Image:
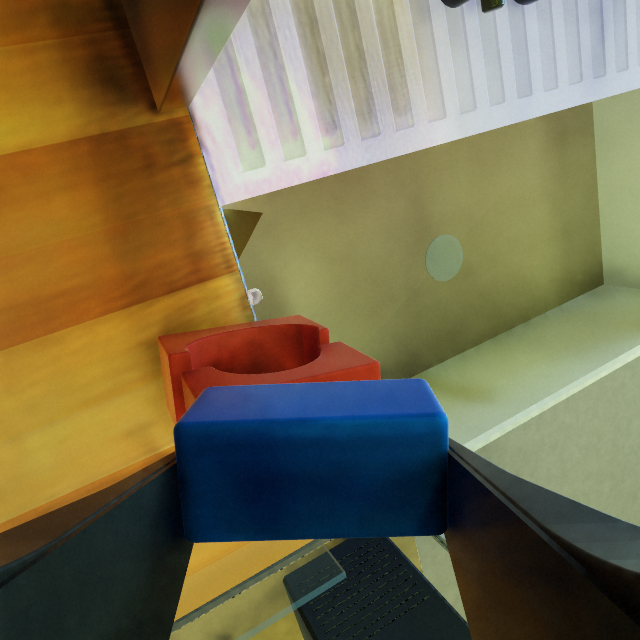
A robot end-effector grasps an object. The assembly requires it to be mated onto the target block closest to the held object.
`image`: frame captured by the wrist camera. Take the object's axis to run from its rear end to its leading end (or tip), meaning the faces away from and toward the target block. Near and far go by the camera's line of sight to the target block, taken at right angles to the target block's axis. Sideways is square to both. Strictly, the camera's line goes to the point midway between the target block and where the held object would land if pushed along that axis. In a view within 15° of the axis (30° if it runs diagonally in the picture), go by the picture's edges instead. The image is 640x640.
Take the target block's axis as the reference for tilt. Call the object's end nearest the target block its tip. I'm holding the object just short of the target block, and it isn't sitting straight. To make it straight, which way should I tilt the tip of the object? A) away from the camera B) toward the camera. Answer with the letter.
B
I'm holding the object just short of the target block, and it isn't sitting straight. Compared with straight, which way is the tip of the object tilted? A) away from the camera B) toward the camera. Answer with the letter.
A
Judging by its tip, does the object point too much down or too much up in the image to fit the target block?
up
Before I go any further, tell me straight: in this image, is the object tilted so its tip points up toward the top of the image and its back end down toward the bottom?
Yes
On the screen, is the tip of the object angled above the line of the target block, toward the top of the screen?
Yes
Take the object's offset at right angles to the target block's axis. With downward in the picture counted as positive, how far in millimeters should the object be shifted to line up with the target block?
+2.1 mm
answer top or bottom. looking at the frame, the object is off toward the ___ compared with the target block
top
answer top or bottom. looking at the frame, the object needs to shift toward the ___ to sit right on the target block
bottom
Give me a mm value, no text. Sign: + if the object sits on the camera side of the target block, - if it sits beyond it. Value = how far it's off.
5.4
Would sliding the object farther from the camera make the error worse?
No
